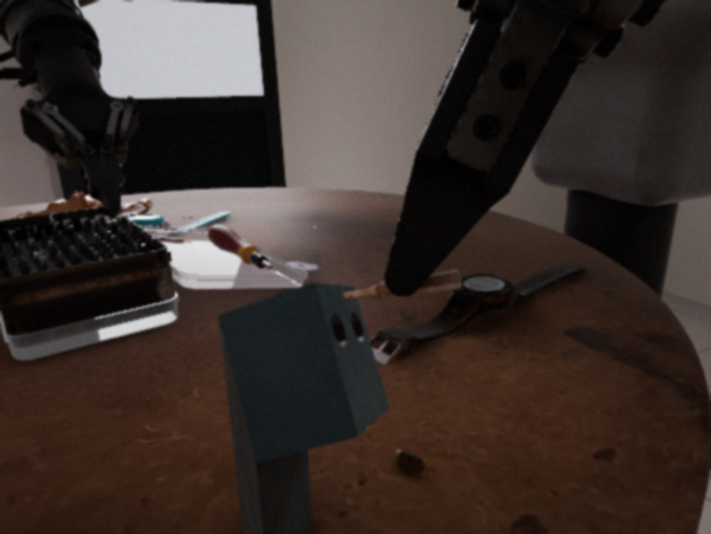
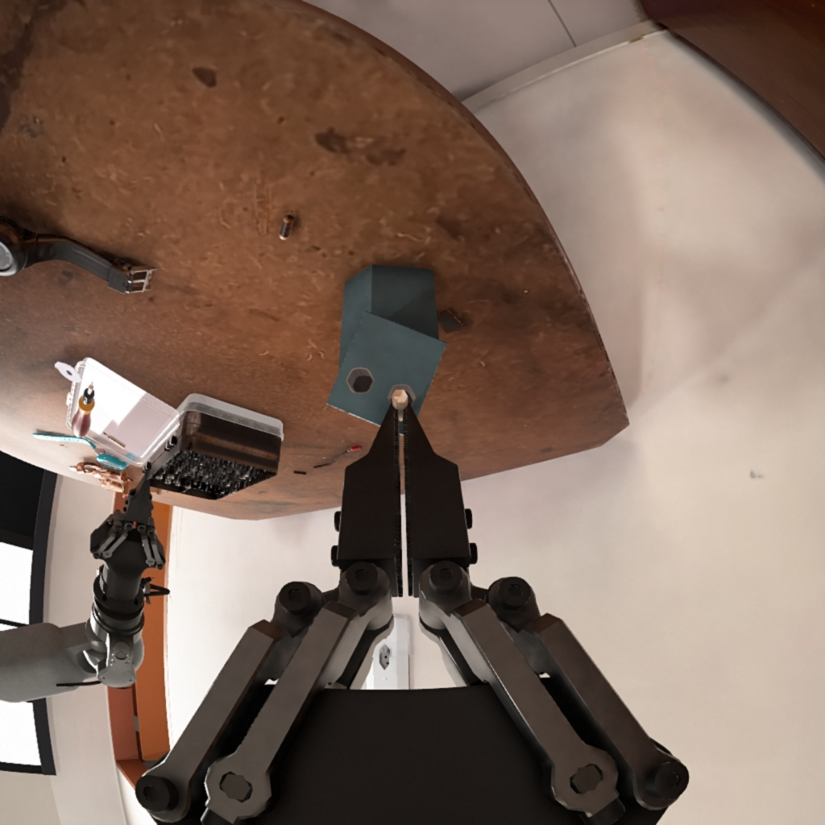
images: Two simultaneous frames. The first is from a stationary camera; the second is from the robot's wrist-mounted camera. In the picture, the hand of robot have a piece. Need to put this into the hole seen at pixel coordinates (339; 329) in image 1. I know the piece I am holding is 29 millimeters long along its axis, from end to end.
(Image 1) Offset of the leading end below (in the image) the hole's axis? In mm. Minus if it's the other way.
-7.4

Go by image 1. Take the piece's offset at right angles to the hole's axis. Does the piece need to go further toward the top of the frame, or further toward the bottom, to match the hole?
Further toward the bottom

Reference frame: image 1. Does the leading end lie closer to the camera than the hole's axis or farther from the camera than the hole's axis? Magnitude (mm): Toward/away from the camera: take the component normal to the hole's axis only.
Closer, 2.1 mm

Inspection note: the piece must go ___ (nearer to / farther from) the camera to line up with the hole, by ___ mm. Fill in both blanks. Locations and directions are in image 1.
Farther from, 2.1 mm

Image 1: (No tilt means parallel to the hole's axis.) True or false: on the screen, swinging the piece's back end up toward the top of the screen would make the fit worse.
False

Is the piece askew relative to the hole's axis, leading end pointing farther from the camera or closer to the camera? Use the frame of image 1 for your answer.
Closer

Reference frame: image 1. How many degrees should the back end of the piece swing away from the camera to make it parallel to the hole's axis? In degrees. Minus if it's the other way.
-4
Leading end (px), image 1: (344, 297)
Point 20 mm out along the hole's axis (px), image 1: (413, 306)
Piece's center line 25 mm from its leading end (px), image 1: (444, 281)
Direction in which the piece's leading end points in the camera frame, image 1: [-0.96, 0.17, 0.20]
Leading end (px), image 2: (400, 418)
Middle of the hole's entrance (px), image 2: (401, 397)
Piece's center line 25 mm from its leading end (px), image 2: (400, 399)
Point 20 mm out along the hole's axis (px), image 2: (401, 391)
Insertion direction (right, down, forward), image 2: [-0.03, 0.06, 1.00]
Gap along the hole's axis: 4.6 mm
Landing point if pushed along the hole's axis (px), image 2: (400, 418)
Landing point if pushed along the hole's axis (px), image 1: (327, 302)
